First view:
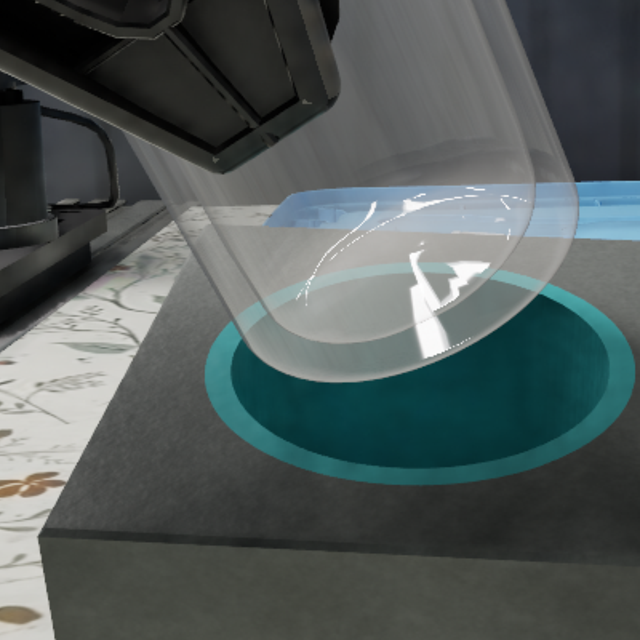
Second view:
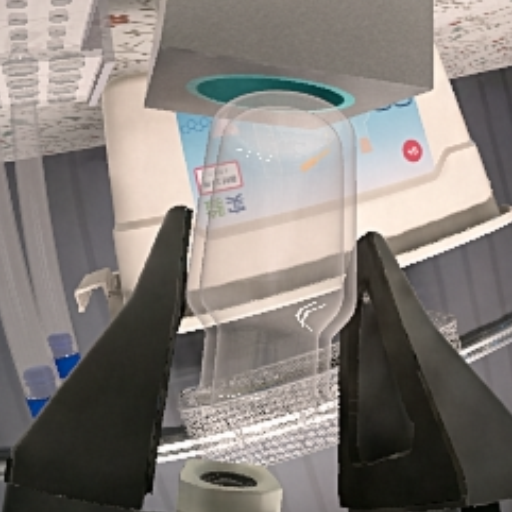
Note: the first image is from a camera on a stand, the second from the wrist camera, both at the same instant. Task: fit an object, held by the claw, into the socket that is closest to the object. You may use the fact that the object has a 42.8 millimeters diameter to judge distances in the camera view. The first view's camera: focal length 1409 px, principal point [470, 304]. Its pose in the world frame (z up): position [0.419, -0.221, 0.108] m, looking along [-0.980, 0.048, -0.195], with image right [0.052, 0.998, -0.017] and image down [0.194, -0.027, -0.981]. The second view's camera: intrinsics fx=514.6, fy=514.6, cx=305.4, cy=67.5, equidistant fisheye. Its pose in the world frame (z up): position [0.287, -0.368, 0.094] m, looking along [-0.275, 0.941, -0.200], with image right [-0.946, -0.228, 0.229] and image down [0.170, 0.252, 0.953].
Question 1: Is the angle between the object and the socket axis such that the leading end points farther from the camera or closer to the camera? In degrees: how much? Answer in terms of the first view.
farther, 5 degrees
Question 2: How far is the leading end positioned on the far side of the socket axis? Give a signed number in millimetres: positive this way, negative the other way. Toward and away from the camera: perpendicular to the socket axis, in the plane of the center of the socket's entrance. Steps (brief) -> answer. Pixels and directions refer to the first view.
The first view: leading end at [419, 279], socket at [421, 359]
The second view: leading end at [283, 124], socket at [269, 96]
Let g be the gap along the axis, d the offset away from the first view's camera, and s the offset to the right in the first view
s ≈ -0.2 mm
In the first view it looks 9.4 mm out along the axis: 0.86 g + 0.51 d = 9.4
In the second view it looks 4.7 mm across the axis (right is positive): 0.99 d - 0.16 s = 4.7
Solving: g = 8.1 mm, d = 4.7 mm
Final answer: 4.7
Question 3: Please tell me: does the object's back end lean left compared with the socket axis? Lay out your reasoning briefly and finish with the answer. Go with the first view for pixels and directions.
Leading end at [419, 279]
20 mm back along its center line: [351, 138]
If it were straight, that would be at [417, 121]
The difference has a component of 66.5 px left
At about 8.99 px/mm, that's 66.5 / 8.99 = 7.4 mm
Its back end leans asin(7.4 / 20) = 22° that way, so its leading end points right
Final answer: yes
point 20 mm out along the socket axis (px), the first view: [420, 205]
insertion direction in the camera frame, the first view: [-0.01, 0.88, 0.48]
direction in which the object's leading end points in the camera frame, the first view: [0.36, 0.78, 0.52]
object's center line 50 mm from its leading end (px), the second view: [271, 291]
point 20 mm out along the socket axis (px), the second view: [264, 163]
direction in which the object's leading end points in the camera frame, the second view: [0.04, -0.79, 0.61]
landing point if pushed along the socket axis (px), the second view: [285, 98]
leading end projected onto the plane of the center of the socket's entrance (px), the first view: [419, 339]
